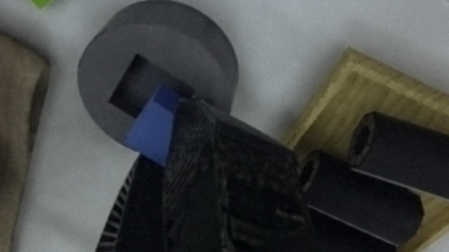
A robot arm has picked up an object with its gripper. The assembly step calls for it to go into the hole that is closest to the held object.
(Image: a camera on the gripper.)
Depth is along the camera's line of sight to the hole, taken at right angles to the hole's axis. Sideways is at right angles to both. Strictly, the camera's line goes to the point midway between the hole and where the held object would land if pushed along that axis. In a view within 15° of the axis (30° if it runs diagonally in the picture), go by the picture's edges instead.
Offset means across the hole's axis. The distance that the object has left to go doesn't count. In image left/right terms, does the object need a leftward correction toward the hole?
Yes
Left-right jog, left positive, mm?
11.1 mm
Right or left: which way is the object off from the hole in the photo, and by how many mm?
Right, 11.1 mm
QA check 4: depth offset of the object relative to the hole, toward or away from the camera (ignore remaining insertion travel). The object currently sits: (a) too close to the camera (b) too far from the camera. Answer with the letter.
b
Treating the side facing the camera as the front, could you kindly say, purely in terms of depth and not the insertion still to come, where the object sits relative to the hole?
Behind it
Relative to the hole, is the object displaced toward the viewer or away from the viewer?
Away from the viewer
